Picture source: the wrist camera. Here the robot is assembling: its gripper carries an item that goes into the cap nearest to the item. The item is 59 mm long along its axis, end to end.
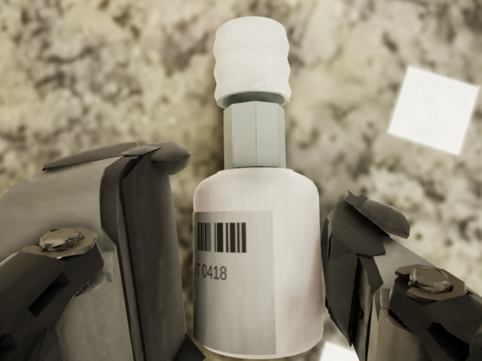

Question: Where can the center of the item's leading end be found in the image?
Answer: x=253, y=110
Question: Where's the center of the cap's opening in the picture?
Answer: x=252, y=101
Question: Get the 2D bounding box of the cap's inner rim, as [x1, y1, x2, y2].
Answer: [220, 91, 285, 110]
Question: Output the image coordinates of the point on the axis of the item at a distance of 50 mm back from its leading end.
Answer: x=257, y=301
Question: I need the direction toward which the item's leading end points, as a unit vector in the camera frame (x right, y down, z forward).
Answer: [-0.02, -1.00, 0.09]
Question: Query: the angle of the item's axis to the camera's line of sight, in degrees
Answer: 74°
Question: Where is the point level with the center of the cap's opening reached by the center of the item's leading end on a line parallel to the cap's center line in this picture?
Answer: x=253, y=99
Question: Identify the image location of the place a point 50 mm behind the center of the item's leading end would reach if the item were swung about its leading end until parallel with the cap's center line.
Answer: x=260, y=301
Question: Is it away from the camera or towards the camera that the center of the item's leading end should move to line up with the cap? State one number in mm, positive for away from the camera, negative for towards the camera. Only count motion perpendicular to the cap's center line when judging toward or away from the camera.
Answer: 2
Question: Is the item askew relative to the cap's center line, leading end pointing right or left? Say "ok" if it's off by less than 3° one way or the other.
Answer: ok
